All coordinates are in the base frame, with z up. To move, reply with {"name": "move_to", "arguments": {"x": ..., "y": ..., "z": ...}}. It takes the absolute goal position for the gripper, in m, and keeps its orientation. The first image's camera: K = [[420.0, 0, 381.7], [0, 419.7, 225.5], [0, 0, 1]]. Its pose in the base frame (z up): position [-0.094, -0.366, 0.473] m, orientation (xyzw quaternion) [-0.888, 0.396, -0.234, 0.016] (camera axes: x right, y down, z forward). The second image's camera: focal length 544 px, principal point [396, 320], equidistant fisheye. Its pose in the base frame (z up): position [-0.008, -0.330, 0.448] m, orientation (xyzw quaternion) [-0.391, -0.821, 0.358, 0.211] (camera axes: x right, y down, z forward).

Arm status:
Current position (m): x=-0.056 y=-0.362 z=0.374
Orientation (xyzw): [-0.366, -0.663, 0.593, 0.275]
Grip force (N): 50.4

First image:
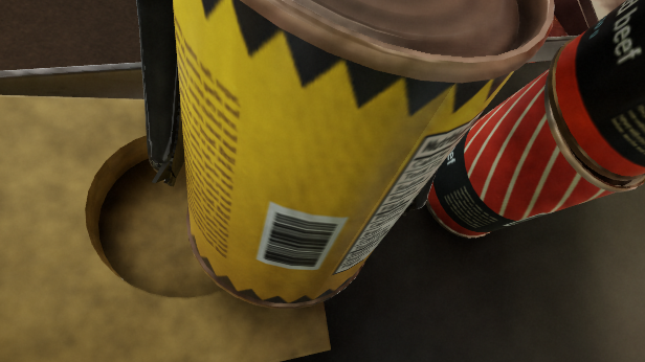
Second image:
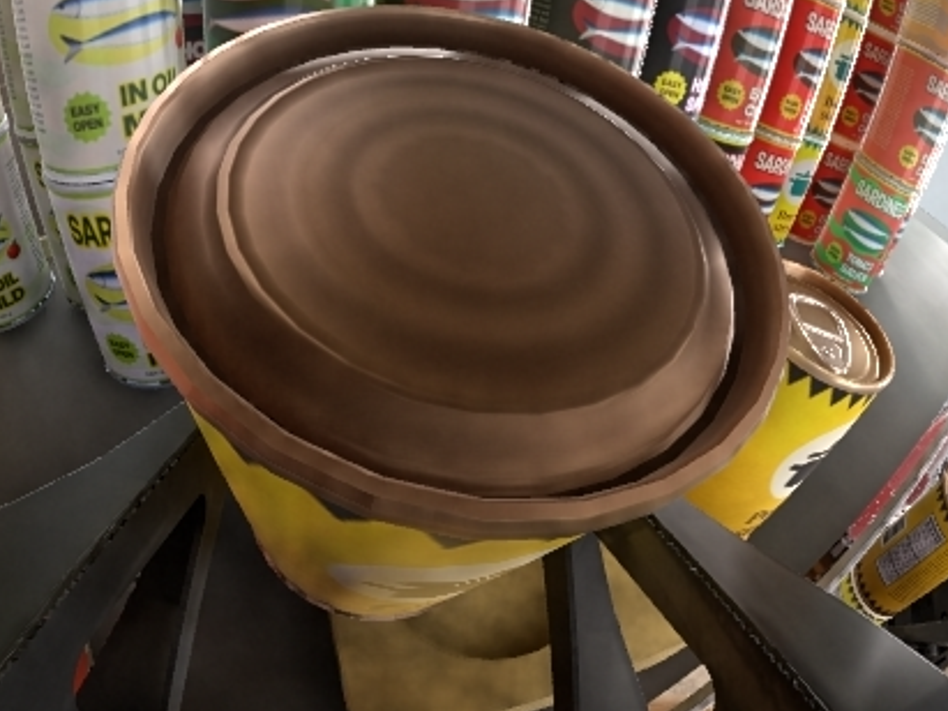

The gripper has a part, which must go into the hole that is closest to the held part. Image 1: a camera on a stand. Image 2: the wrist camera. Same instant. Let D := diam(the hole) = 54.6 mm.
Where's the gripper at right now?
x=-0.056 y=-0.362 z=0.374
